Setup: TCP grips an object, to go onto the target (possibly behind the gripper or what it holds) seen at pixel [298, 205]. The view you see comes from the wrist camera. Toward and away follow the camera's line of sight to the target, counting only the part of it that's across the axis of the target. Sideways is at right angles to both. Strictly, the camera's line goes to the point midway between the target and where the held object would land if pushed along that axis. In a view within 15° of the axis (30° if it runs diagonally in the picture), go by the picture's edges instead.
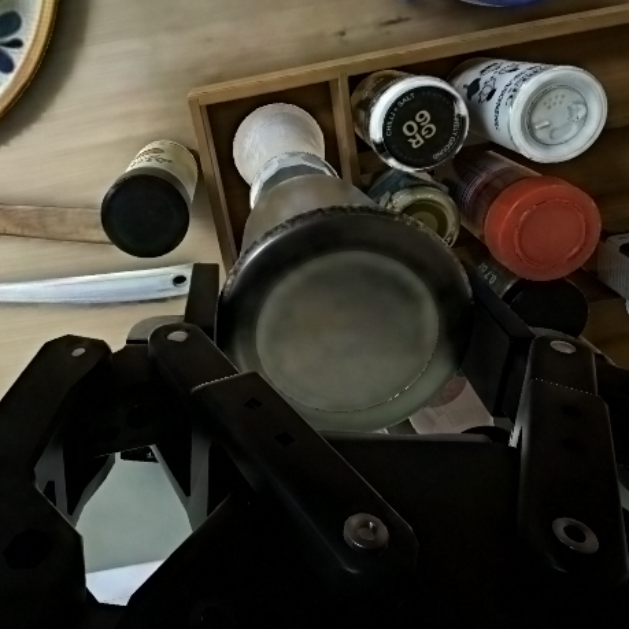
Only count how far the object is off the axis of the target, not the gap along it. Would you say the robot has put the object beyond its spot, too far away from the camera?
No
